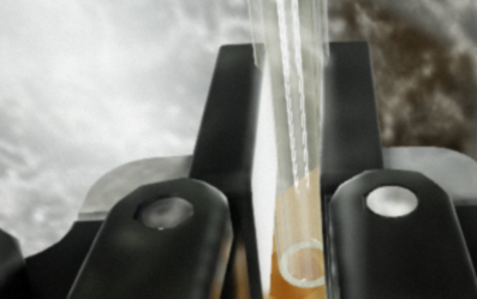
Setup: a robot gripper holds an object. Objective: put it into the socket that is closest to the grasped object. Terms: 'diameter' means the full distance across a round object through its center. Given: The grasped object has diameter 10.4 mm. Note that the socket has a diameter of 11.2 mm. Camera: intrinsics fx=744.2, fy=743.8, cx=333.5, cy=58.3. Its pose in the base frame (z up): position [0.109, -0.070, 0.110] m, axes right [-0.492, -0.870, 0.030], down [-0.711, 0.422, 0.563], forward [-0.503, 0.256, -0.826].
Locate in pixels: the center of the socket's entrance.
[289, 273]
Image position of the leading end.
[308, 264]
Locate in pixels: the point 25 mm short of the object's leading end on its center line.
[300, 156]
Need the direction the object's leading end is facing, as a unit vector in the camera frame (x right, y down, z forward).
[0.03, 0.82, 0.57]
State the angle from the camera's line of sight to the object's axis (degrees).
40 deg
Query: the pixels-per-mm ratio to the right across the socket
5.7
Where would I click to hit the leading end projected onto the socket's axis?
[289, 265]
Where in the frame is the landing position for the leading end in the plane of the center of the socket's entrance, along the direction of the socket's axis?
[308, 273]
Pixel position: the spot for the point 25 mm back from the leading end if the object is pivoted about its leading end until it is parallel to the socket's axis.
[313, 156]
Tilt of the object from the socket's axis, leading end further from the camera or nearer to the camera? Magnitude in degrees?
0 deg
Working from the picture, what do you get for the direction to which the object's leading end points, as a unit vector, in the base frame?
[-0.89, 0.46, 0.00]
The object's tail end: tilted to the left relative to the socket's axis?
yes
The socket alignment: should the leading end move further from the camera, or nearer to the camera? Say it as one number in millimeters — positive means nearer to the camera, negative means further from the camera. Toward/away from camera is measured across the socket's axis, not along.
0
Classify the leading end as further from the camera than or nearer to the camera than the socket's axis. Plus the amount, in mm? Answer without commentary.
0 mm
